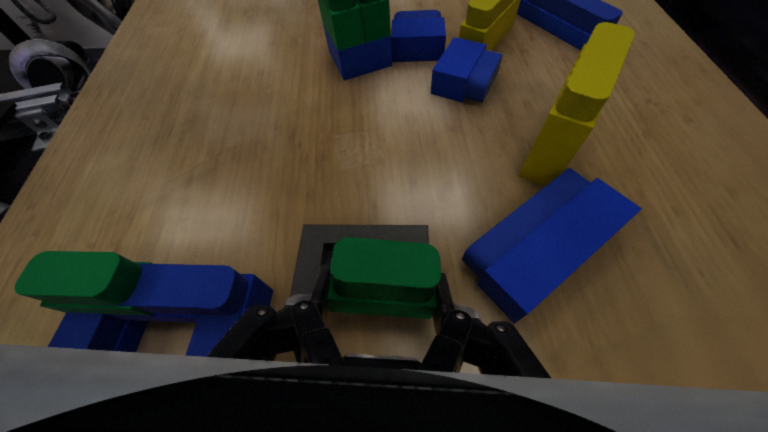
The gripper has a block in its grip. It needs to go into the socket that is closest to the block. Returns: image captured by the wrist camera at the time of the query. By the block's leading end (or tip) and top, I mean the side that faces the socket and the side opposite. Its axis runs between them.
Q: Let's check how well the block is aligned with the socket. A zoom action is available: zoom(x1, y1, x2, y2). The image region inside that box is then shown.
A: zoom(260, 180, 480, 400)
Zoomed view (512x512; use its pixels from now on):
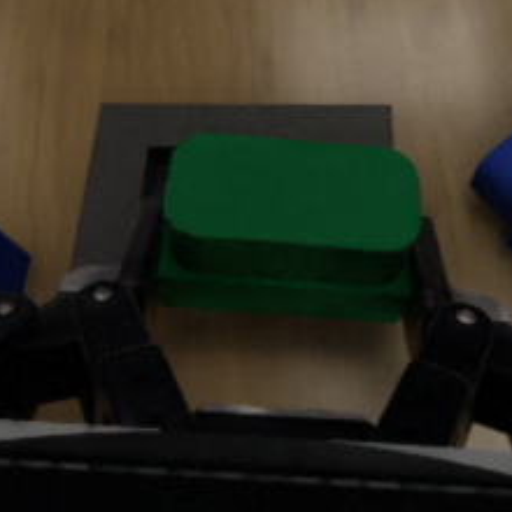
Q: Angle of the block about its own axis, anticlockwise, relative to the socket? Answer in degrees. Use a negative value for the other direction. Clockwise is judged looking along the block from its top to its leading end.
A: 0
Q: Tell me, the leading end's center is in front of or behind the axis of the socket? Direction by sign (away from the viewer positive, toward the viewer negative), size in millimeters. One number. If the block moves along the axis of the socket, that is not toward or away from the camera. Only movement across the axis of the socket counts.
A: -24.3
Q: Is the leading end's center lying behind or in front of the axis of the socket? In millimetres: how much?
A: 24.3 mm in front
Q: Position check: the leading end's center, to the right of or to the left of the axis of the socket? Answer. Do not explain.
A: Right
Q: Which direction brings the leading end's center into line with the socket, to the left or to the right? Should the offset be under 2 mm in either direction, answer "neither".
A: Left
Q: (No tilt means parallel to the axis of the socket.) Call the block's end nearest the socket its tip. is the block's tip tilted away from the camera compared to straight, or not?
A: no
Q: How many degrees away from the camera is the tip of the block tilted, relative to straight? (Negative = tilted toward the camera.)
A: -5°
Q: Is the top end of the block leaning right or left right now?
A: Right
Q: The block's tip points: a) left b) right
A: a
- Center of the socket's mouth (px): (246, 196)
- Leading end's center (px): (282, 260)
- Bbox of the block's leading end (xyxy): [159, 201, 398, 324]
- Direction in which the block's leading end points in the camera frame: [-0.07, 0.61, 0.79]
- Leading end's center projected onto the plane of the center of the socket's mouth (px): (284, 268)
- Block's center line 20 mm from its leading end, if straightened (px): (277, 237)
